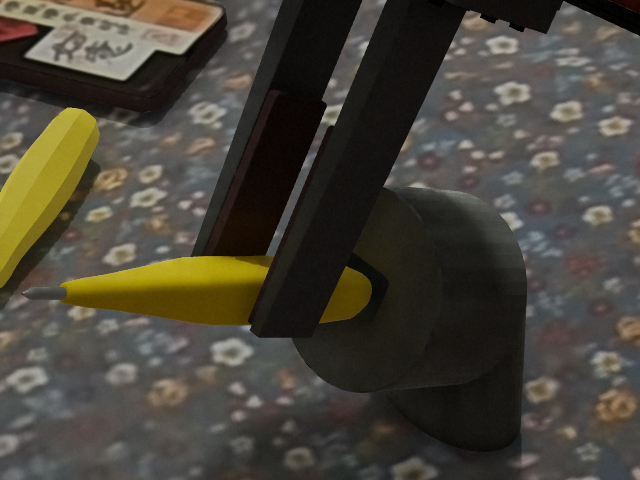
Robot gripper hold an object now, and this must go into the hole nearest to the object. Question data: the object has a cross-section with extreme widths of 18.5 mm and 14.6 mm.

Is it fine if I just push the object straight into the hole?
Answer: Not yet. Twist the object 10° clockwise, as seen from its back end. Then push it straight in.
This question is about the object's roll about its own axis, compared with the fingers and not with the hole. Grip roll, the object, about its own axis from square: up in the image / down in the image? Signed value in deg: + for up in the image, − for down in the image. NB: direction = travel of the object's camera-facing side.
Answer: 8
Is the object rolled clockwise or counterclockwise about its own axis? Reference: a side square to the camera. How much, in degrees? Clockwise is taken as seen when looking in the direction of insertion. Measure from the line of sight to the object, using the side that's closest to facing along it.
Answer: 21° clockwise
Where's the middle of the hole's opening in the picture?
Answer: [356, 287]
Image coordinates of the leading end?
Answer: [353, 288]
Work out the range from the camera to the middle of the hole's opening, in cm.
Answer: 38.5 cm
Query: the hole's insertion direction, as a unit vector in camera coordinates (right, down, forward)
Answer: [0.66, 0.02, 0.75]
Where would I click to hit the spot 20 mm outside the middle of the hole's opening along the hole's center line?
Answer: [308, 287]
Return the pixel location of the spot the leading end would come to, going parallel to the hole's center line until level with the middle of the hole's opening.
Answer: [356, 288]
